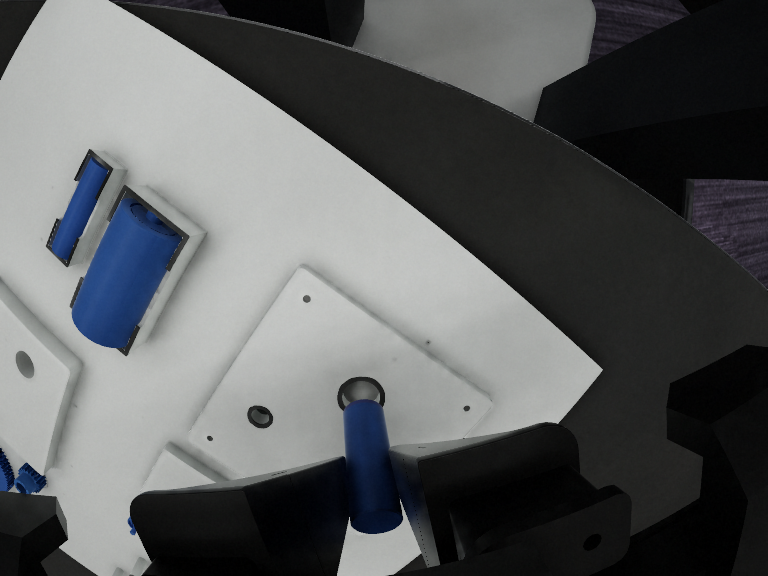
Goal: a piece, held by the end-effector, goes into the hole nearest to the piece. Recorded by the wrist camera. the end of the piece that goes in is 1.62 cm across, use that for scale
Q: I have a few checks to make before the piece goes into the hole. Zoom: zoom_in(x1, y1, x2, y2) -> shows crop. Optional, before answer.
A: zoom_in(250, 296, 530, 576)
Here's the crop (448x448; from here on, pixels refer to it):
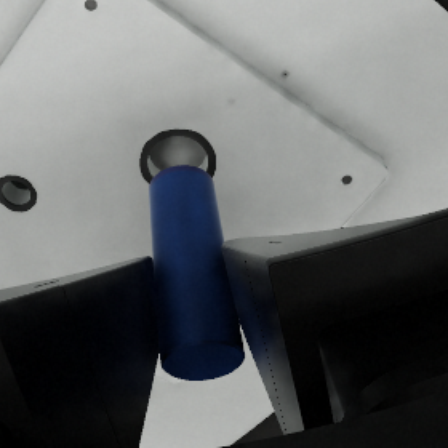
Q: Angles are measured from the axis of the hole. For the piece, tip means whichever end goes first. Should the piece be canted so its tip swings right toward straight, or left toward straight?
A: Right
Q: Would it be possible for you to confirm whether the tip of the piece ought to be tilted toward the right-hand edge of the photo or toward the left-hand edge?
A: It ought to be tilted toward the right-hand edge.
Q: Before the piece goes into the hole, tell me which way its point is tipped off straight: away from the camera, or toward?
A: Toward
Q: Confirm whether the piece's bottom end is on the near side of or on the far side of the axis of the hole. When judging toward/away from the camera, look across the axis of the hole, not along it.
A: near side
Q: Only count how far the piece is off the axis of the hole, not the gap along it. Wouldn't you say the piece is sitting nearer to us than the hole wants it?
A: Yes
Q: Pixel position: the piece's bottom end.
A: [181, 187]
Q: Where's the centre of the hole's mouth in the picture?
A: [177, 162]
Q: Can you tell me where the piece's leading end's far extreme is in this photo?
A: [181, 209]
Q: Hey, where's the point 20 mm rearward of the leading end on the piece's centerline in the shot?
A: [189, 249]
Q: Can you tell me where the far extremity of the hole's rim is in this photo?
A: [178, 188]
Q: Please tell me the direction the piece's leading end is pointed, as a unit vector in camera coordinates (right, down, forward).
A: [-0.12, -0.45, 0.89]
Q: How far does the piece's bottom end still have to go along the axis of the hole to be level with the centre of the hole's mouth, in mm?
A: 24.1 mm
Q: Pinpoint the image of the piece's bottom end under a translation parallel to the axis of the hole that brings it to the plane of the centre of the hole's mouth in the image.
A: [179, 143]
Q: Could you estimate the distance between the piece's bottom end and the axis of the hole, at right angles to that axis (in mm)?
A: 6.2
